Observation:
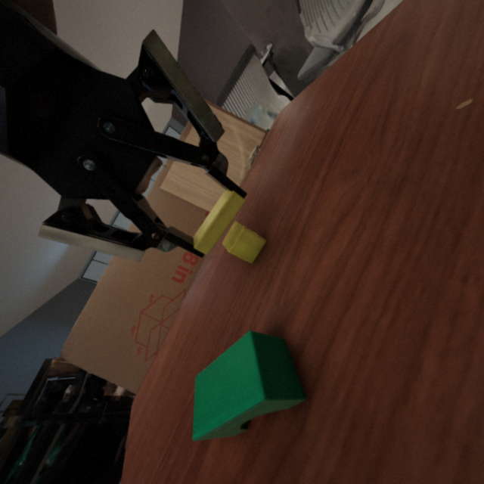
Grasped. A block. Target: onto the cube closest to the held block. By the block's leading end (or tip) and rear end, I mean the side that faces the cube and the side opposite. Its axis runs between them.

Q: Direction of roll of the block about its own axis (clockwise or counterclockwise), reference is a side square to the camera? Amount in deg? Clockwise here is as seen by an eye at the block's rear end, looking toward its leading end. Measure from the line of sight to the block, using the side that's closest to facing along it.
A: Clockwise, 5°
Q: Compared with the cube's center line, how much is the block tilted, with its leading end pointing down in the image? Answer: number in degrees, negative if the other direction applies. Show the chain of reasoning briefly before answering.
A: Leading end at (223, 224)
10 mm back along its center line: (215, 219)
If it were straight, that would be at (214, 219)
The difference has a component of 0.7 px up in the image
At about 1.06 px/mm, that's 0.7 / 1.06 = 0.7 mm
Its rear end leans asin(0.7 / 10) = 4° that way, so its leading end points down in the image
=> 4
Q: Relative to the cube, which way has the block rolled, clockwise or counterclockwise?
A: Clockwise
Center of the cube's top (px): (231, 235)
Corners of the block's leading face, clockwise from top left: (237, 197), (246, 200), (207, 255), (204, 244)
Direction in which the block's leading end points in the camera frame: [0.75, 0.49, 0.44]
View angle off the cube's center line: 67°
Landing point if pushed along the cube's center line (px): (235, 231)
